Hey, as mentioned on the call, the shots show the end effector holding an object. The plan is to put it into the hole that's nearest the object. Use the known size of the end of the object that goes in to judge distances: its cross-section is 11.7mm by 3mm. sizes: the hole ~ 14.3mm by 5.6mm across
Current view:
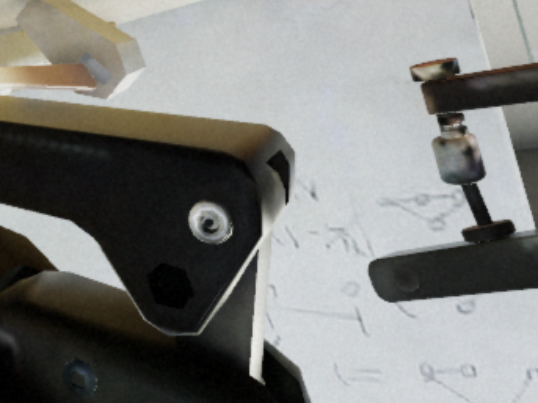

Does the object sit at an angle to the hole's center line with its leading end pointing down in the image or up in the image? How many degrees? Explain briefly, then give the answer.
Leading end at (89, 76)
50 mm back along its center line: (21, 77)
If it were straight, that would be at (52, 90)
The difference has a component of 11.2 px up in the image
At about 3.07 px/mm, that's 11.2 / 3.07 = 3.6 mm
Its tail end leans asin(3.6 / 50) = 4° that way, so its leading end points down in the image
=> down, 4°

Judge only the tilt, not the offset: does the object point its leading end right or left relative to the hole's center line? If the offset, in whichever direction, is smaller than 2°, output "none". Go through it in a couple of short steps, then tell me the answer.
Leading end at (89, 76)
50 mm back along its center line: (21, 77)
If it were straight, that would be at (52, 90)
The difference has a component of 32.1 px left
At about 2.93 px/mm, that's 32.1 / 2.93 = 11.0 mm
Its tail end leans asin(11.0 / 50) = 13° that way, so its leading end points right
=> right

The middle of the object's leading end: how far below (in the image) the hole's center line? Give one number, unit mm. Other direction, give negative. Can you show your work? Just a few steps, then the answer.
Leading end at (89, 76), hole at (95, 68)
Gap along the axis ≈ 4.3 mm
Pushed straight in, it lands at (91, 75)
Its miss has a component of 7.2 px down in the image
Scale that way ≈ 2.51 px/mm
Offset = 7.2 / 2.51 = 2.9 mm
=> 2.9

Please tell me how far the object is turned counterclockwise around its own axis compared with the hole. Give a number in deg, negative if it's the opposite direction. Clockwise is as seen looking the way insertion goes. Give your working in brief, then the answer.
Across its leading end, its midline runs from (82, 65) to (96, 88)
Matched to the hole, that would run from (80, 67) to (98, 86)
So it's rolled about 15° clockwise
=> -15

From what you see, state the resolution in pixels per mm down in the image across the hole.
2.5

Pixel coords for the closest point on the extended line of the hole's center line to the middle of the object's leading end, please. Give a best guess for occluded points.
(92, 69)
